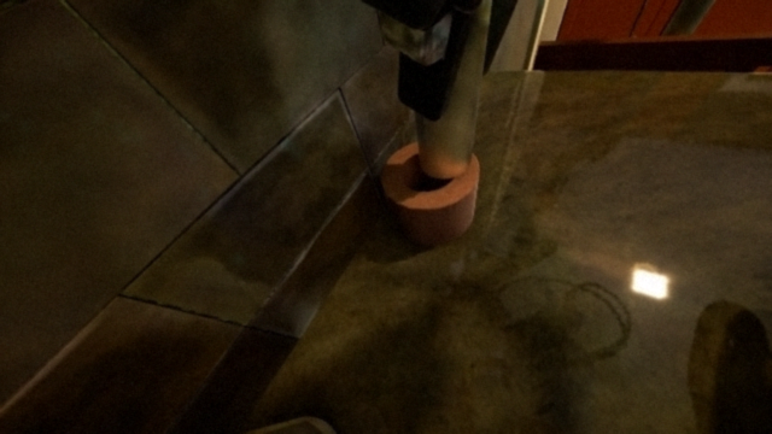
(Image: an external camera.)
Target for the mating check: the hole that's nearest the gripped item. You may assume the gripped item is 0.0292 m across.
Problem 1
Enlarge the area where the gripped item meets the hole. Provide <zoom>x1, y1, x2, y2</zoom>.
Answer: <zoom>340, 90, 500, 250</zoom>
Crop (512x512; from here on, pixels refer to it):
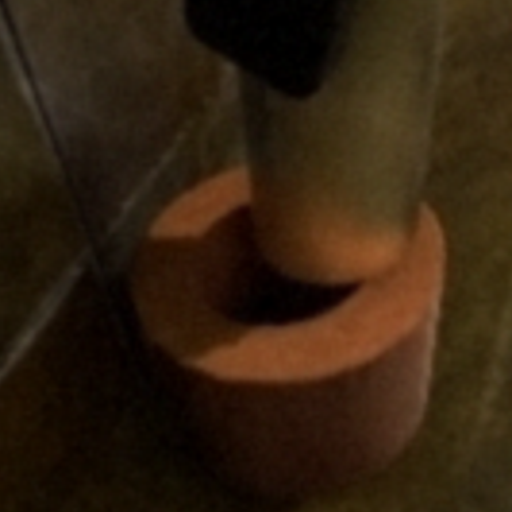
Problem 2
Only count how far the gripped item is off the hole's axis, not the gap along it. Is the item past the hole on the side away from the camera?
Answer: Yes
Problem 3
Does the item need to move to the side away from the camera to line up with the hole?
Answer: No
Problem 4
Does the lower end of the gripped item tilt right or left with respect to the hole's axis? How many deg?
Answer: 2° left
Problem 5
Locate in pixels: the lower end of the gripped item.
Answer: [334, 228]
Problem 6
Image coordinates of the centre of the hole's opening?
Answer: [278, 256]
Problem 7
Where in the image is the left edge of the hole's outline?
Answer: [188, 266]
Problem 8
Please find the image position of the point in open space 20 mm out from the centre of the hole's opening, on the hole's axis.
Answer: [268, 168]
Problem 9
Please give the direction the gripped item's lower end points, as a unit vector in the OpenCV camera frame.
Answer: [0.21, 0.55, 0.81]
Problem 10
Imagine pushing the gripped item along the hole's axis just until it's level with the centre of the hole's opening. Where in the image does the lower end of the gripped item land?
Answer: [334, 234]
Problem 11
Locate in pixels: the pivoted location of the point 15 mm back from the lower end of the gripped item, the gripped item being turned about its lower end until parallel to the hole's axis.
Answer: [332, 161]
